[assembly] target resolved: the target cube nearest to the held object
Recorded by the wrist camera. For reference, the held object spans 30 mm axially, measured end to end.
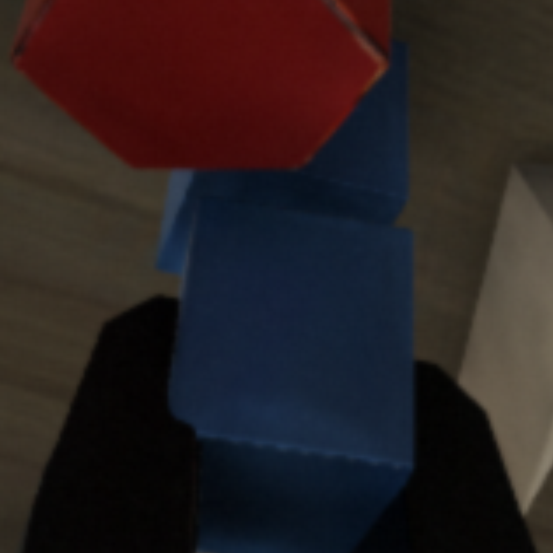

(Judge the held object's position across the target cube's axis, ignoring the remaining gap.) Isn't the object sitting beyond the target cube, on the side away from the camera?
No
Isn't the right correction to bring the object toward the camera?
No
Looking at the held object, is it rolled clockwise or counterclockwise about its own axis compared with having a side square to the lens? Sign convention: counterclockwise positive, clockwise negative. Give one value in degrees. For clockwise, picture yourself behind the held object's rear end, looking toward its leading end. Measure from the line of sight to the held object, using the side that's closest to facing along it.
-7
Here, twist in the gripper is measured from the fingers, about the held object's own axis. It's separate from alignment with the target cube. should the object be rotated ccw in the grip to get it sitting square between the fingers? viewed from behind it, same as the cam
no
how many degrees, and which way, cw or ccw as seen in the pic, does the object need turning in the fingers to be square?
7° cw
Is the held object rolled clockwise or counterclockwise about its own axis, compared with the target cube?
Counterclockwise
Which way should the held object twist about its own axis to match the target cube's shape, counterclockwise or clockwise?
Clockwise
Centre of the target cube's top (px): (276, 236)
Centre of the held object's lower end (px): (288, 273)
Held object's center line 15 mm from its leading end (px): (279, 383)
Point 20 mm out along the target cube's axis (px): (264, 370)
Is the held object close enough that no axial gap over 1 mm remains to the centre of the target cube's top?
No
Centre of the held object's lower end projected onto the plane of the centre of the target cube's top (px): (294, 199)
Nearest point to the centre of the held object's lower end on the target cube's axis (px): (270, 309)
